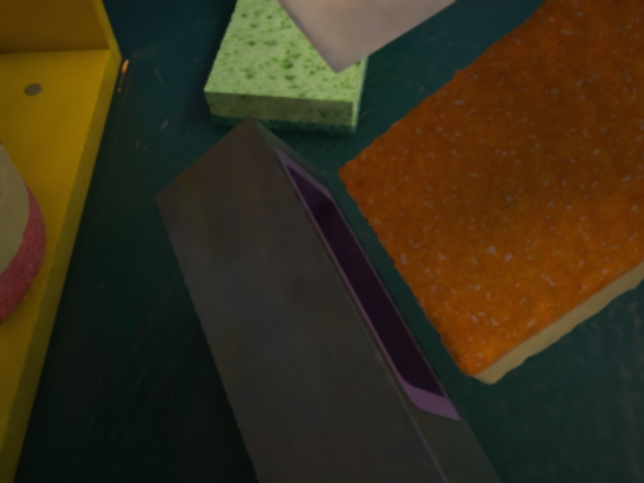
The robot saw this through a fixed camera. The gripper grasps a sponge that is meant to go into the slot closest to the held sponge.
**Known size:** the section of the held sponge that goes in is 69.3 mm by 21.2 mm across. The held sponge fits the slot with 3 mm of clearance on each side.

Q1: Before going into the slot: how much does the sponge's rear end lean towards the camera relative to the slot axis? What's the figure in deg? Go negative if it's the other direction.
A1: -1
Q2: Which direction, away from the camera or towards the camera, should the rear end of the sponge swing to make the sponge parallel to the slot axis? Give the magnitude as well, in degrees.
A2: 1° towards
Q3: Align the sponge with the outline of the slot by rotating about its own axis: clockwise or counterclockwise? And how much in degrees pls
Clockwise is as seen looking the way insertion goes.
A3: 2° clockwise
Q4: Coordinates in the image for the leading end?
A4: (405, 274)
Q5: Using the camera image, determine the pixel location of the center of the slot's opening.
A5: (361, 274)
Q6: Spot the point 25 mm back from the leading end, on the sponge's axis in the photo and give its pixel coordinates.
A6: (483, 217)
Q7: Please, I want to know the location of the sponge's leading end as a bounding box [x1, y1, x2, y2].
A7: [333, 171, 487, 390]
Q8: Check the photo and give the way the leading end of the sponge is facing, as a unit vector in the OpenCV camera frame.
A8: [-0.77, 0.60, 0.23]
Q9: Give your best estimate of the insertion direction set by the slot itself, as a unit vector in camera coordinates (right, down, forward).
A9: [-0.76, 0.60, 0.24]
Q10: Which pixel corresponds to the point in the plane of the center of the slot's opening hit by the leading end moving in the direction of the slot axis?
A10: (375, 297)
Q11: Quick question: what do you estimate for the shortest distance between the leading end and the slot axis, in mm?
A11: 7.5
